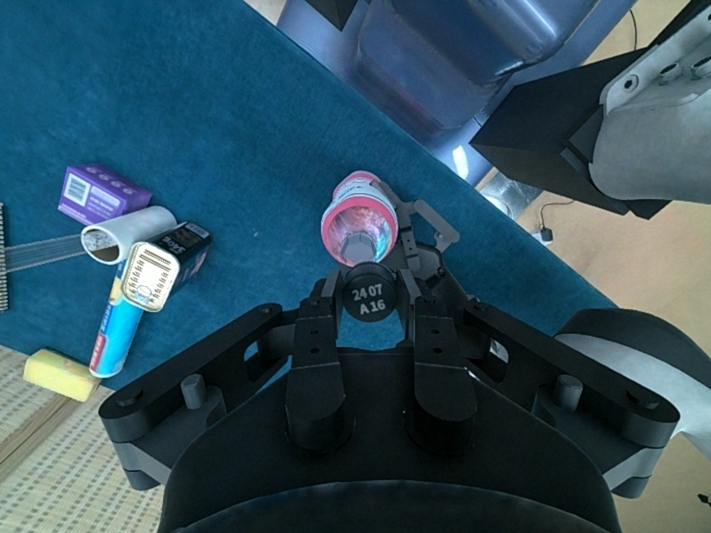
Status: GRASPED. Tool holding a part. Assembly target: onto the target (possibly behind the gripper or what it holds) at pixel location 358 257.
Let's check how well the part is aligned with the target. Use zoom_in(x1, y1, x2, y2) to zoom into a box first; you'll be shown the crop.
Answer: zoom_in(310, 230, 430, 350)
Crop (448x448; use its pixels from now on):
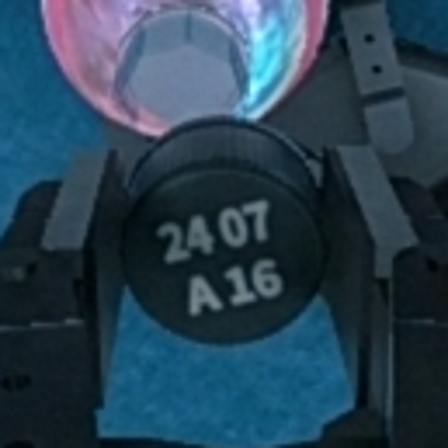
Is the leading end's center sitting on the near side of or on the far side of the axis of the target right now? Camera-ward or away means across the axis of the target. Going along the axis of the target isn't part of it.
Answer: far side
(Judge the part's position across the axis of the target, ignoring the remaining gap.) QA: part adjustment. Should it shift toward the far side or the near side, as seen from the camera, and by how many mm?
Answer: Near side, 4.5 mm
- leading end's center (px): (221, 206)
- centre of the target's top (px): (182, 102)
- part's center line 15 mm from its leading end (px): (223, 248)
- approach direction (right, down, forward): [0.02, -0.45, 0.89]
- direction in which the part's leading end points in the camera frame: [0.03, -0.34, 0.94]
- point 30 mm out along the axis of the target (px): (180, 182)
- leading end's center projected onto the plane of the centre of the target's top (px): (217, 124)
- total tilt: 7°
